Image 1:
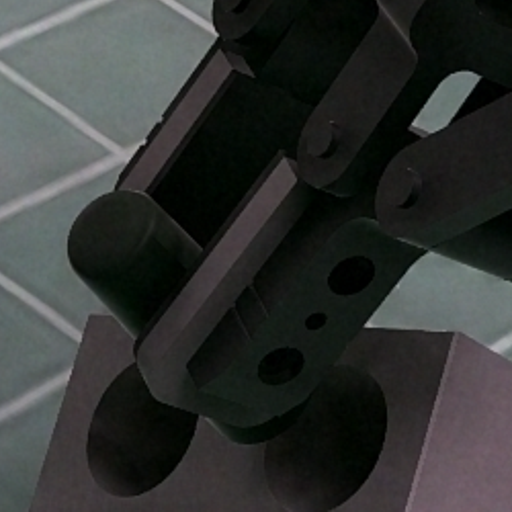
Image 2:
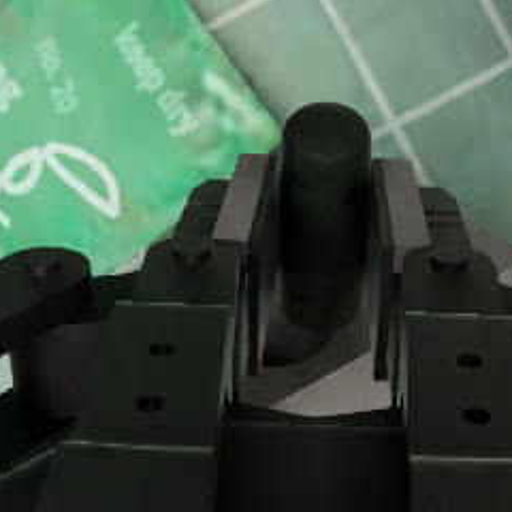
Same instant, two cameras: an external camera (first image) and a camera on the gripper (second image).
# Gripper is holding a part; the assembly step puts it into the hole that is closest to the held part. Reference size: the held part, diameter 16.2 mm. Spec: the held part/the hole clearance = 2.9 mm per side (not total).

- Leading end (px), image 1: (263, 393)
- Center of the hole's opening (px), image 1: (325, 439)
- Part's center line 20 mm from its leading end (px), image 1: (191, 318)
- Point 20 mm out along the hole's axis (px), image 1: (230, 389)
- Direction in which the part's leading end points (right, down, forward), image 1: [0.48, 0.56, 0.67]
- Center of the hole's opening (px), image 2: (274, 327)
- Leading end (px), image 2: (321, 296)
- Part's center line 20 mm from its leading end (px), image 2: (323, 224)
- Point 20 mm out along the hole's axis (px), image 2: (271, 241)
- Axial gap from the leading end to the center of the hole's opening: 6.0 mm
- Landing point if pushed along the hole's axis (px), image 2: (321, 321)
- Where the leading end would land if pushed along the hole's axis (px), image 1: (291, 408)
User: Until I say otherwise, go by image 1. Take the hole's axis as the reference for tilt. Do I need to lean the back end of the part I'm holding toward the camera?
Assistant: No.
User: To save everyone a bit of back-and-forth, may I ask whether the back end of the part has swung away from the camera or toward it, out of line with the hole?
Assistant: Toward
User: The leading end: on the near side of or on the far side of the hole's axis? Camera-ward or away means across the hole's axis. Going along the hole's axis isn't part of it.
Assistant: Far side
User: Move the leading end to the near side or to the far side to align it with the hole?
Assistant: Near side
